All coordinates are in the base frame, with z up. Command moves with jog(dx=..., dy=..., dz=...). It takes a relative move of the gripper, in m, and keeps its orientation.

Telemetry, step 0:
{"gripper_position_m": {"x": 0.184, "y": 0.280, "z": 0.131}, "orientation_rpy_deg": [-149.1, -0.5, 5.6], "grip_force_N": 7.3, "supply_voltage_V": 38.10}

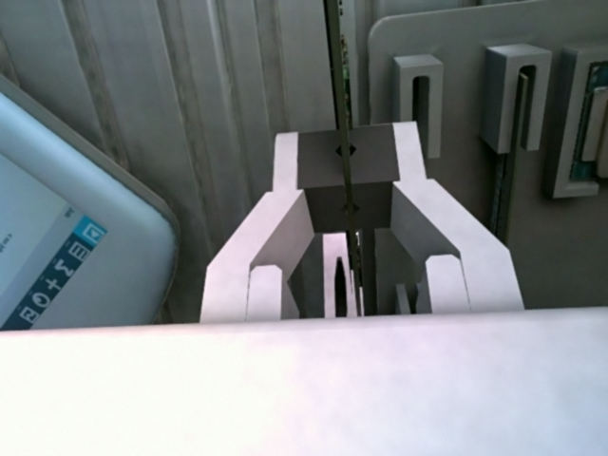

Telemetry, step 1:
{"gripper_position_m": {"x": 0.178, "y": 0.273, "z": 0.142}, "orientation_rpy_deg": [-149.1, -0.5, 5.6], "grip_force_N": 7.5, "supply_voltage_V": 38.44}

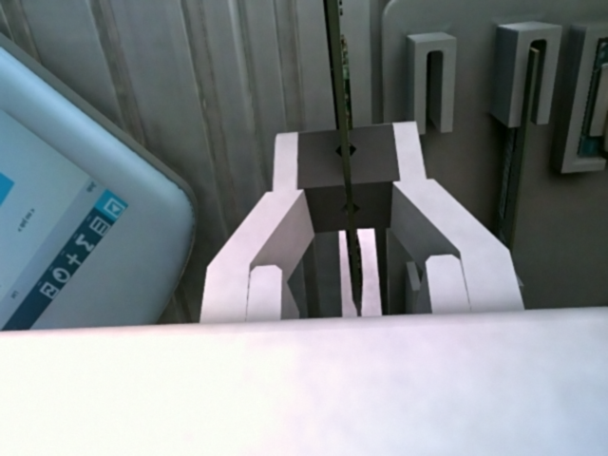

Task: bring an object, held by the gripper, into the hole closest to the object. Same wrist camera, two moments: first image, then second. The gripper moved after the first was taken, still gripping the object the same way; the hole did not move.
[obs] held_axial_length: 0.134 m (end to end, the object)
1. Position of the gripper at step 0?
{"x": 0.184, "y": 0.280, "z": 0.131}
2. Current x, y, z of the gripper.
{"x": 0.178, "y": 0.273, "z": 0.142}
